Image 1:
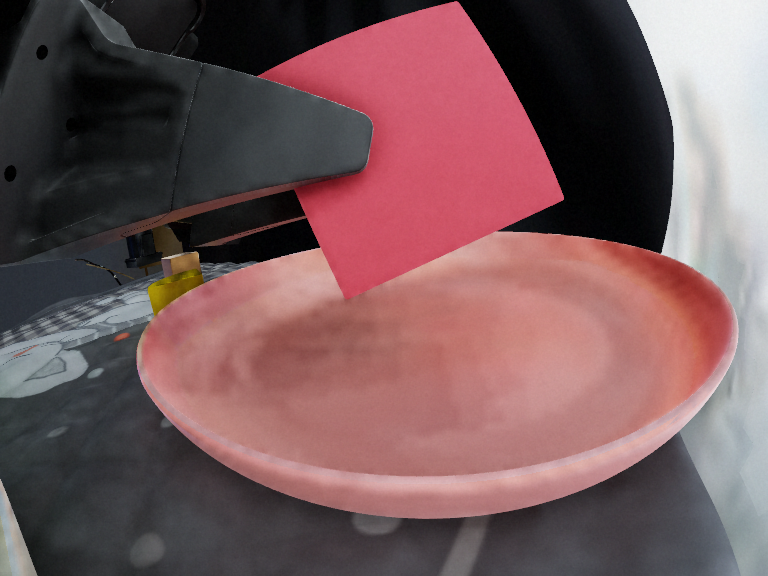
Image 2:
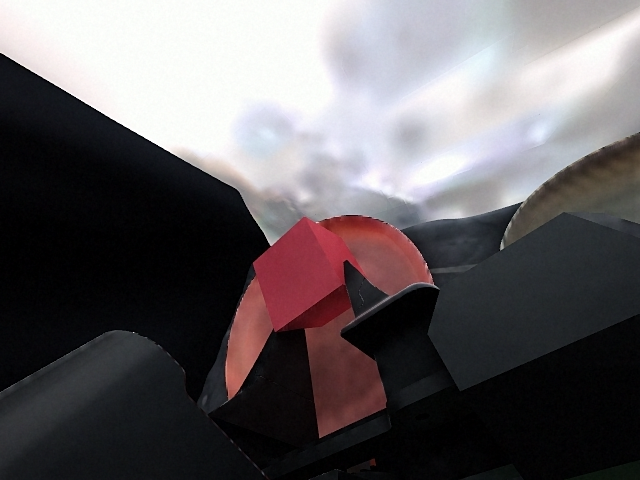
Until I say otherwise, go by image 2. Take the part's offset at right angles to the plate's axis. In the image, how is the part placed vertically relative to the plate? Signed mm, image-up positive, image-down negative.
+26.9 mm
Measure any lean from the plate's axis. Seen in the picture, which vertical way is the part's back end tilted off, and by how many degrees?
Down, 16°
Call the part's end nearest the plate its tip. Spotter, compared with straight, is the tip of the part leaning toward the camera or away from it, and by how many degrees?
Away from the camera, 14°
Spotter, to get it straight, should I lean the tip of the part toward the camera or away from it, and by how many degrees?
Toward the camera, 14°
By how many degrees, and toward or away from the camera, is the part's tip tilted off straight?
14 degrees, away from the camera.
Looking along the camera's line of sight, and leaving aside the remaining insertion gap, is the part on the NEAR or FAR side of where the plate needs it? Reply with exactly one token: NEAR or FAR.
NEAR
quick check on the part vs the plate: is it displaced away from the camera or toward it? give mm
toward the camera, 18.8 mm
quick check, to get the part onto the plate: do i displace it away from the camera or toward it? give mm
away from the camera, 18.8 mm
